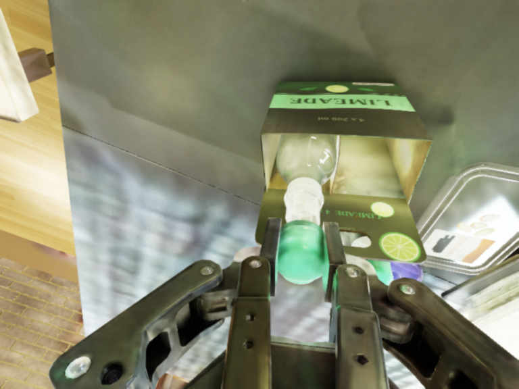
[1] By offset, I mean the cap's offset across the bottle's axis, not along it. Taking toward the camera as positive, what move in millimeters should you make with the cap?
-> -5 mm
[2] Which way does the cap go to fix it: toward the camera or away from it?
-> Away from the camera, 5 mm.
